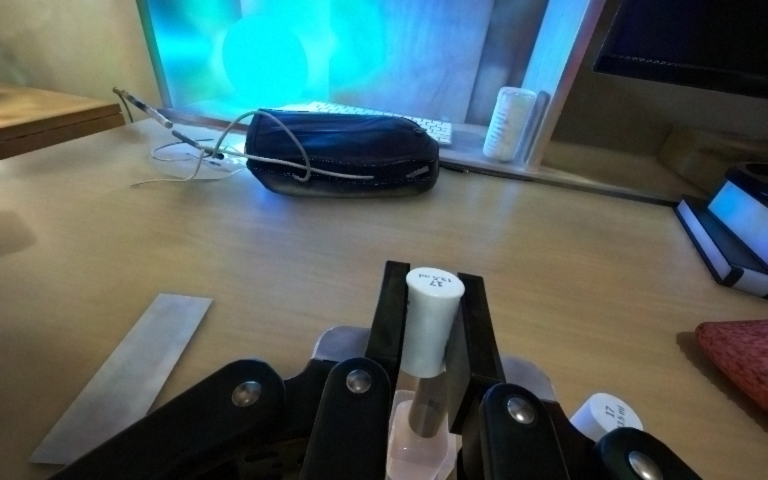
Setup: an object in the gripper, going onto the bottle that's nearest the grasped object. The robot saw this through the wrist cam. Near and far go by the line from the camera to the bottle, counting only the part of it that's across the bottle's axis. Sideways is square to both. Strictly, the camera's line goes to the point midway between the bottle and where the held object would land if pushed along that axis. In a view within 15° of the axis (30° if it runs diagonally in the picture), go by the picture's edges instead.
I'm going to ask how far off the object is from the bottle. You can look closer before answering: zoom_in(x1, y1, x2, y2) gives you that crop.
zoom_in(310, 260, 520, 470)
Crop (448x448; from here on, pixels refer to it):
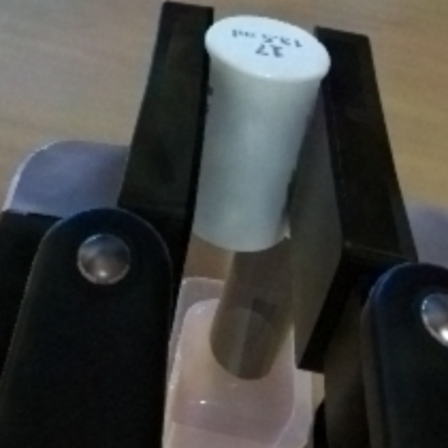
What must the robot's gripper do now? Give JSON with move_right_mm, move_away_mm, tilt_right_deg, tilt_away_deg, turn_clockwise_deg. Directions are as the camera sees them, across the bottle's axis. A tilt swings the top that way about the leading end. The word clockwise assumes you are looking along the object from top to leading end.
{"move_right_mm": 8.6, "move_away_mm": 6.1, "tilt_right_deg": 4, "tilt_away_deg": -12, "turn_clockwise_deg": 0}
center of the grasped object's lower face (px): [231, 207]
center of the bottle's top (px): [272, 266]
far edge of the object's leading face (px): [246, 173]
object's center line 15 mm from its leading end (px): [250, 121]
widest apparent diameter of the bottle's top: 85 px
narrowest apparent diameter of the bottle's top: 68 px
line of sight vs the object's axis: 50.1°
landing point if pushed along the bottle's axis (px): [212, 276]
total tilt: 12.8°
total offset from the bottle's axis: 10.6 mm
